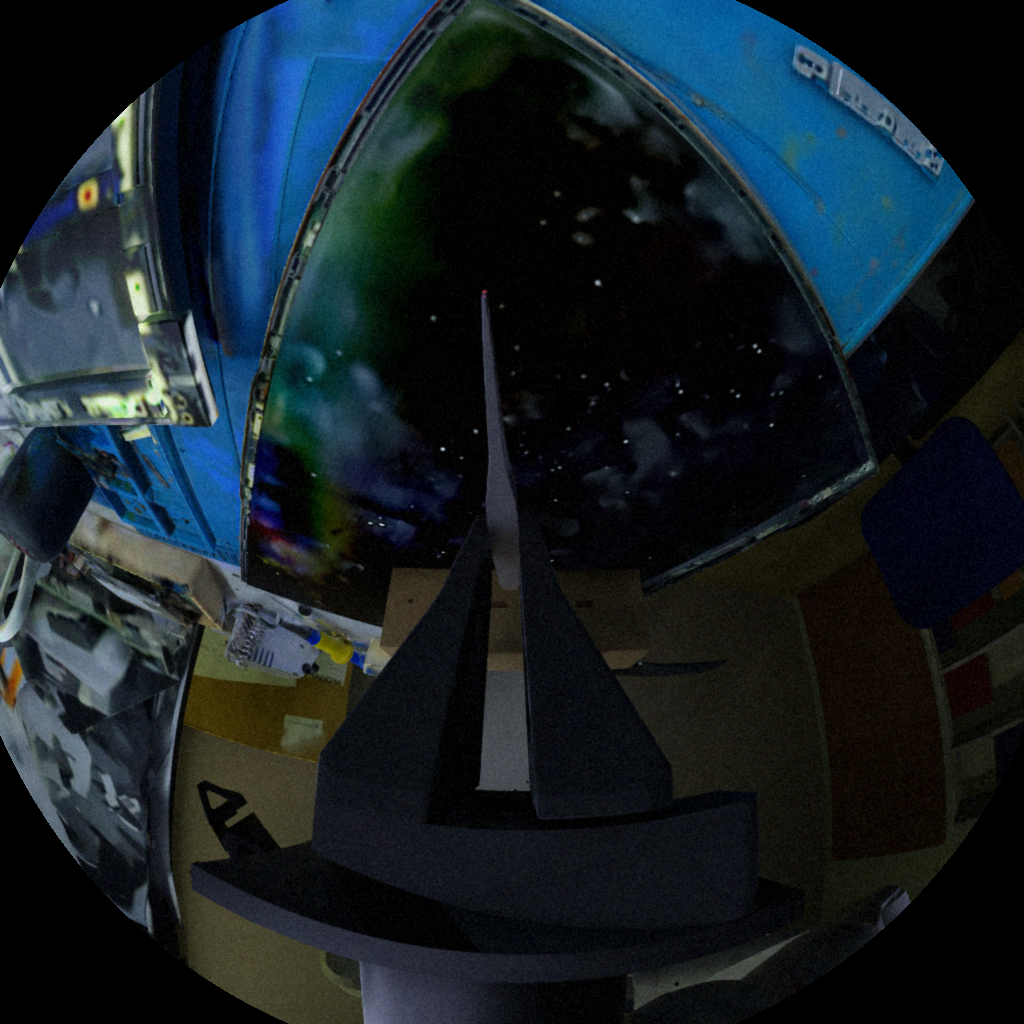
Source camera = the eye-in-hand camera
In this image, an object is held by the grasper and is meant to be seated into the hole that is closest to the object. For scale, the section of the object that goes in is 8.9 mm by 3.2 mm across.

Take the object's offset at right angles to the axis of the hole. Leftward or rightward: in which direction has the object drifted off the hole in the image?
Rightward
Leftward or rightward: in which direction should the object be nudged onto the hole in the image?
Leftward
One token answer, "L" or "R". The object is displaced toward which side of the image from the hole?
R
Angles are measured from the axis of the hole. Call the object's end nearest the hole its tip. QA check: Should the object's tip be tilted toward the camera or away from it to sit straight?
The tip should be tilted 6° toward the camera.
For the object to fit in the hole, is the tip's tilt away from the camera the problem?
Yes
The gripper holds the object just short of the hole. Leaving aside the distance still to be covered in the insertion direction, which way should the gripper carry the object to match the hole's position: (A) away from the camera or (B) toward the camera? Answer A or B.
A
